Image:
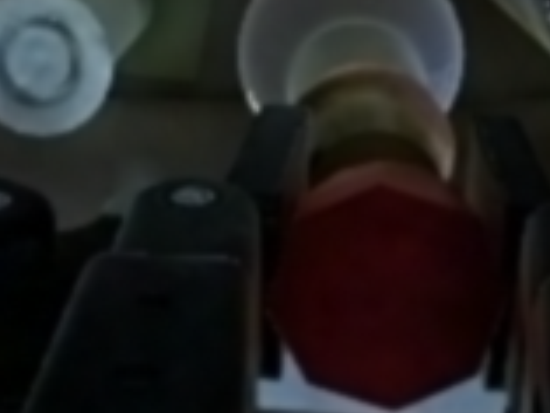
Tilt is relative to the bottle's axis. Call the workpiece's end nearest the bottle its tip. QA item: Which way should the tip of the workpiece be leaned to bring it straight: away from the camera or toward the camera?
The tip should be leaned 9° toward the camera.
